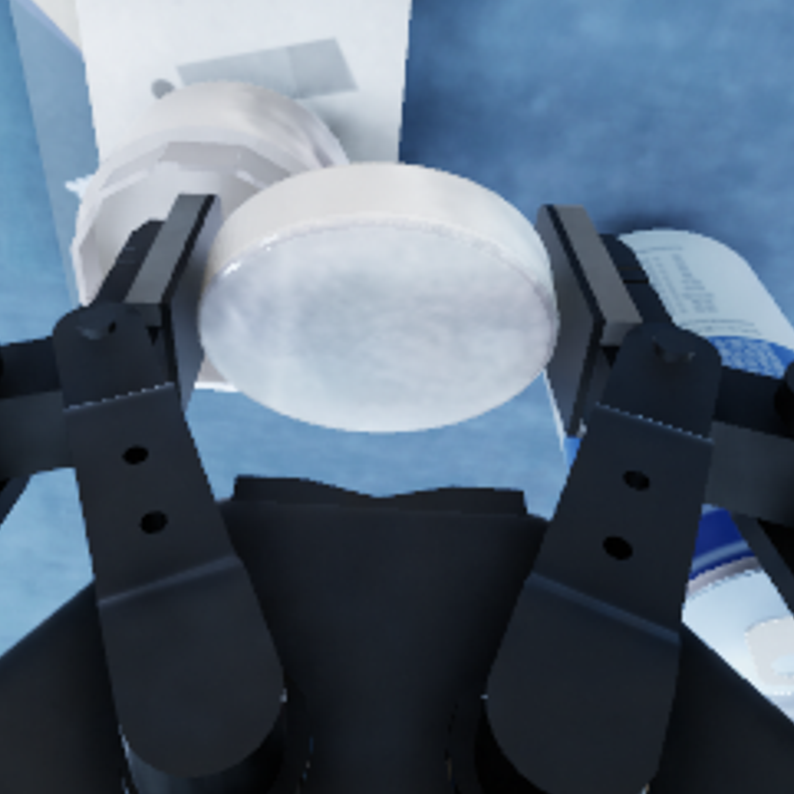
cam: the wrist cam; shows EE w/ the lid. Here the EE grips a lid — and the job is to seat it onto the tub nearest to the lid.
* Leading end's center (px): (375, 286)
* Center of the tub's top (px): (204, 284)
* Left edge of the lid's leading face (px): (207, 261)
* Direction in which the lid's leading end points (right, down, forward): [0.07, -0.76, 0.64]
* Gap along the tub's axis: 10 mm
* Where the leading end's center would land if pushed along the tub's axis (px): (376, 255)
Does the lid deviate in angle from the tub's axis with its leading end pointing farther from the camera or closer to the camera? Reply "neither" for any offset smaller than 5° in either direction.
Closer
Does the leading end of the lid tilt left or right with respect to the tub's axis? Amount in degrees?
4° left
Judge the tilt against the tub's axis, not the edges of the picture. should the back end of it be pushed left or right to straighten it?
left
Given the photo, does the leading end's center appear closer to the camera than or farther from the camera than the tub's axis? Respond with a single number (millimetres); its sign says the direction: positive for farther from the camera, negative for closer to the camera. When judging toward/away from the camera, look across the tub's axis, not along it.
-14
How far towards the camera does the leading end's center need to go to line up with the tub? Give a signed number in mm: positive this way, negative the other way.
-14
